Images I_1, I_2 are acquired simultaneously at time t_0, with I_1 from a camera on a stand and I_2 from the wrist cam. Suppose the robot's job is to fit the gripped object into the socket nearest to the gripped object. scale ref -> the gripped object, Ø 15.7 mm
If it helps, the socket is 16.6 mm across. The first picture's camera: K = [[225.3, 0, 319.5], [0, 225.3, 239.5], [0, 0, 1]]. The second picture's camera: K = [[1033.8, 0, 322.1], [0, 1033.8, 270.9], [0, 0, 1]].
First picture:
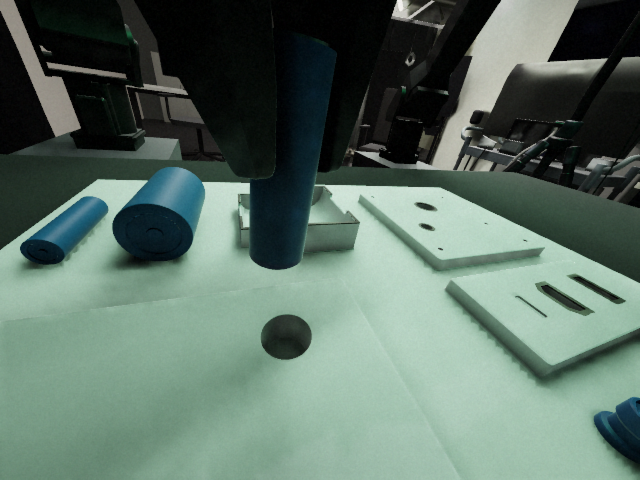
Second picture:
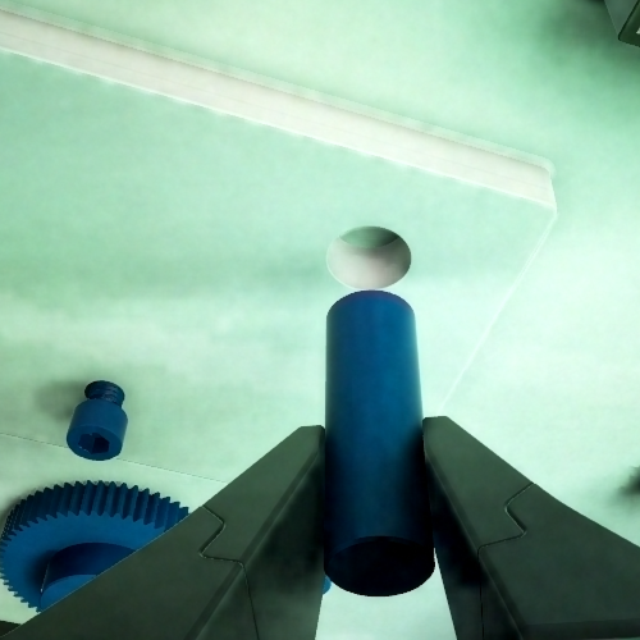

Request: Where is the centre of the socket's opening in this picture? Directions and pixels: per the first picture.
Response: (286, 334)
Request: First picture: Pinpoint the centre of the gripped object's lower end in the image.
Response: (276, 253)
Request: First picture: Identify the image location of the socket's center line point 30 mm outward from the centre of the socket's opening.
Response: (293, 264)
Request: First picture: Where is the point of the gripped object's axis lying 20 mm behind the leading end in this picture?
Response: (282, 190)
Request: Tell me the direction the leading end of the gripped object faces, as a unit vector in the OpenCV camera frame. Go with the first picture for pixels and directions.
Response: [-0.17, 0.83, 0.53]
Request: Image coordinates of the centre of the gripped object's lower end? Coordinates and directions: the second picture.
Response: (370, 320)
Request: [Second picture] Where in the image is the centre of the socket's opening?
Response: (368, 259)
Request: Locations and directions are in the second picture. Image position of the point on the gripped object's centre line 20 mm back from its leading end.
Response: (373, 408)
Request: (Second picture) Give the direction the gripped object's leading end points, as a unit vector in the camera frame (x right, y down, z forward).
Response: [0.01, -0.68, 0.73]
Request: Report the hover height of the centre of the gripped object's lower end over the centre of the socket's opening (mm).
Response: 27.4 mm
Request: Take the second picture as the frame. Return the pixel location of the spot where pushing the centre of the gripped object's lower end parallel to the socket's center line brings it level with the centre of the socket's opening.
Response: (370, 222)
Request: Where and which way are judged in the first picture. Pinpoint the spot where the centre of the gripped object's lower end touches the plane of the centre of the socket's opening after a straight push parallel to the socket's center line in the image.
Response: (273, 314)
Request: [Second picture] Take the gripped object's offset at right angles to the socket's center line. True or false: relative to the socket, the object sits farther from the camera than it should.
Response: False
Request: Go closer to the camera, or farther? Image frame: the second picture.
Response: Farther.
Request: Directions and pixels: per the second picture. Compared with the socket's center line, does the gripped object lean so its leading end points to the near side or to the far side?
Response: Near side
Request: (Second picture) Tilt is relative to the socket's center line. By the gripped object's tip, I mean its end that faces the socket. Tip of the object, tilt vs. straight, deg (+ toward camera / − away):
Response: 2°
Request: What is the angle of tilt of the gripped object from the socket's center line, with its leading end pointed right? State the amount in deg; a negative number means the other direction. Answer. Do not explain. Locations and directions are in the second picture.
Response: -1
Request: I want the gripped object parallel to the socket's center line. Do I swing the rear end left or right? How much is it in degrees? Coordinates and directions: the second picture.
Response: Left, 1°
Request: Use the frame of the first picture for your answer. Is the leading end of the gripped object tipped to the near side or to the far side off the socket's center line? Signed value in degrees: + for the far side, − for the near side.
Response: 1
